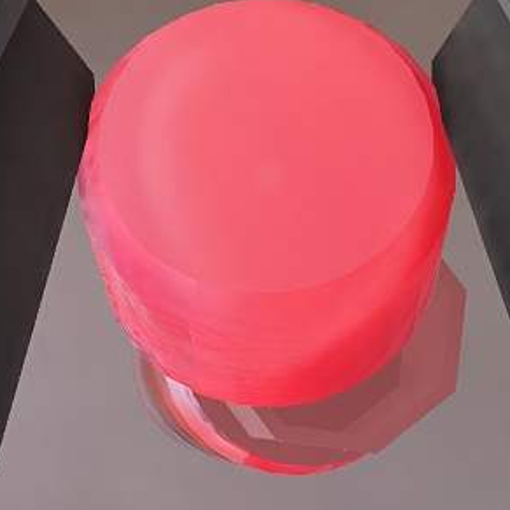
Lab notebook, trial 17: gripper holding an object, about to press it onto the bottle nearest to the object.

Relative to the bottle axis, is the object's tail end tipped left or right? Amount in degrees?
Left, 8°
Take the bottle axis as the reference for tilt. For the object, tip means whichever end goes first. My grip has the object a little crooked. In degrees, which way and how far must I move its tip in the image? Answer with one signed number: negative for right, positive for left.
8°
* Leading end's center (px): (268, 247)
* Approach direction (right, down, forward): [-0.12, 0.14, 0.98]
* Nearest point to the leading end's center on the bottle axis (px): (355, 319)
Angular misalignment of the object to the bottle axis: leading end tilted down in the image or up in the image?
Down
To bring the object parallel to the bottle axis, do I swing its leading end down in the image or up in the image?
Up
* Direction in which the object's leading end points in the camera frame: [0.04, 0.45, 0.89]
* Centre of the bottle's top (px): (341, 323)
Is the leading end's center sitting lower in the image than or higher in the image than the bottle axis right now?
Higher
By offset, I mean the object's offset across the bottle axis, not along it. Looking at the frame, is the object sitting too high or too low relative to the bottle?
Too high
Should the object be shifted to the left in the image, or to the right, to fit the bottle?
It should be shifted to the right.
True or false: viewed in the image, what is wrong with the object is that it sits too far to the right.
False
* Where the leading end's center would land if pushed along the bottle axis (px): (259, 254)
